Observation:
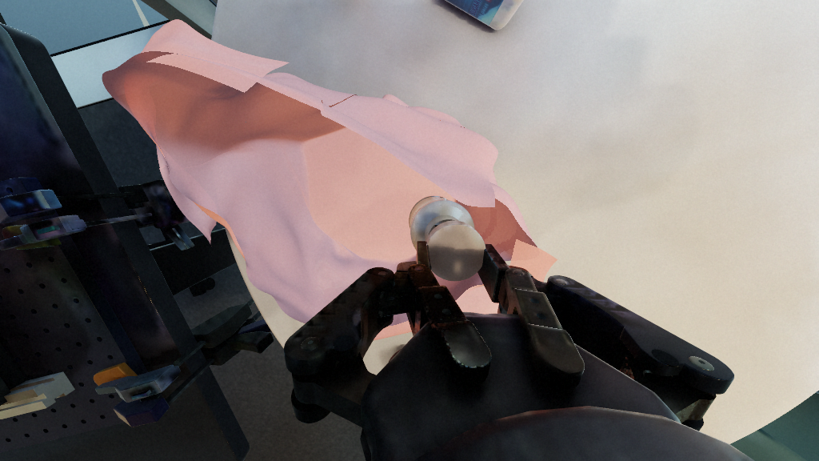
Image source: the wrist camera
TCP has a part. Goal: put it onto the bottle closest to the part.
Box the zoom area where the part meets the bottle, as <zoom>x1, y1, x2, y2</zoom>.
<zoom>410, 200, 510, 300</zoom>
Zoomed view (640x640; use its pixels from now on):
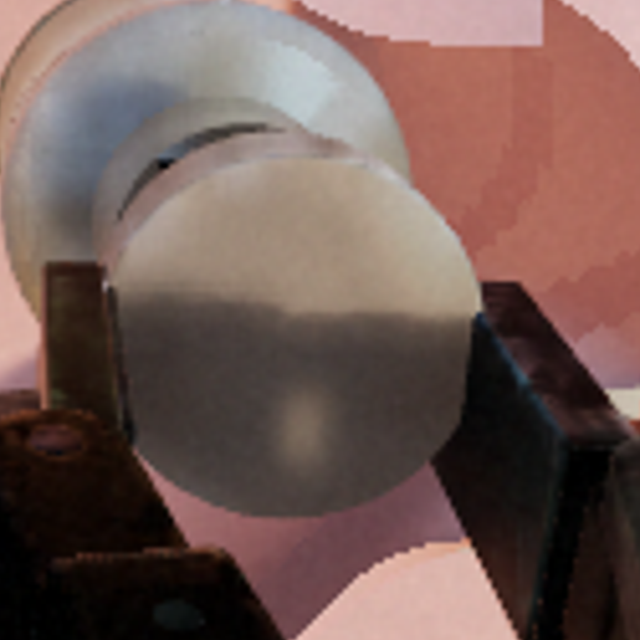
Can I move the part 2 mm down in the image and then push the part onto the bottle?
Not yet. That move goes the wrong way. Swing the part's back end 5 deg right, pivoting on its leading end. Move the part 2 mm up in the image. Then push it straight on.
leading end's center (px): [274, 307]
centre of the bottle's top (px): [241, 251]
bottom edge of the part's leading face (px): [268, 474]
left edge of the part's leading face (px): [95, 304]
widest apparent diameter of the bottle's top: 261 px
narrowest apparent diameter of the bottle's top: 247 px
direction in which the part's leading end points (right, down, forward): [0.05, -0.22, 0.97]
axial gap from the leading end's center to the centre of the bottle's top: 16 mm
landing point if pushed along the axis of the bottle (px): [247, 271]
